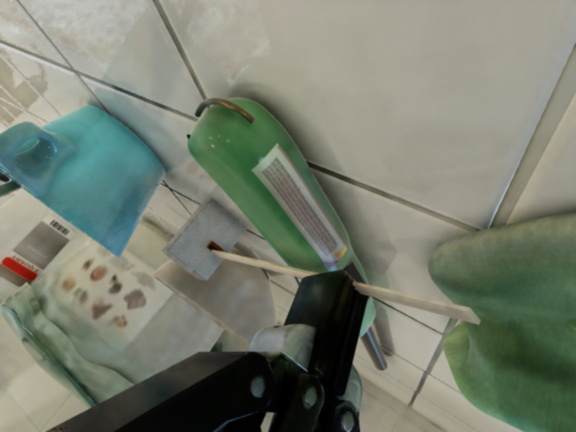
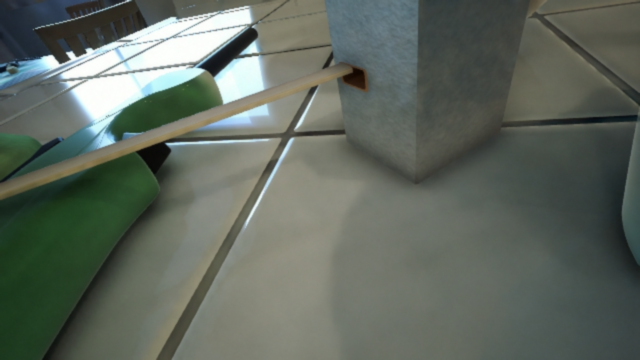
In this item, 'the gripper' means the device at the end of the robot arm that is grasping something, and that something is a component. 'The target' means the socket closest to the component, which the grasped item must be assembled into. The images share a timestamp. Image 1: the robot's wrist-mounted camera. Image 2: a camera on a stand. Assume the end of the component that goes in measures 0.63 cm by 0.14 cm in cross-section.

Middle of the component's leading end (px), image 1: (215, 253)
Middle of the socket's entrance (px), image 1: (215, 248)
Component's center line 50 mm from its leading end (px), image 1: (249, 261)
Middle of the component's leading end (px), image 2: (347, 67)
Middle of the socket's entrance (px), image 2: (353, 76)
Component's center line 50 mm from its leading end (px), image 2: (161, 133)
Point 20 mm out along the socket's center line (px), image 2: (289, 105)
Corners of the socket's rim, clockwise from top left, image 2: (341, 63), (364, 70), (366, 90), (343, 81)
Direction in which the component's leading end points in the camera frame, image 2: [0.91, -0.39, 0.18]
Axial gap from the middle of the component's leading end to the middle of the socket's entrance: 0.5 mm
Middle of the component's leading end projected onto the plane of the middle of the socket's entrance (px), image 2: (348, 66)
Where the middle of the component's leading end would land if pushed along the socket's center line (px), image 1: (214, 253)
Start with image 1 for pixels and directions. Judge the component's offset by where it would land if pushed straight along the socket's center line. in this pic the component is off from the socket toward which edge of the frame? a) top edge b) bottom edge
b
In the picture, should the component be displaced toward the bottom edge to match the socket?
No
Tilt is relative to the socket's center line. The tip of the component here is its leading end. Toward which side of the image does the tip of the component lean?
Left
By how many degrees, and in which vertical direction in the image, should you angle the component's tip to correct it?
6° down
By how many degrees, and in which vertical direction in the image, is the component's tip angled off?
6° up
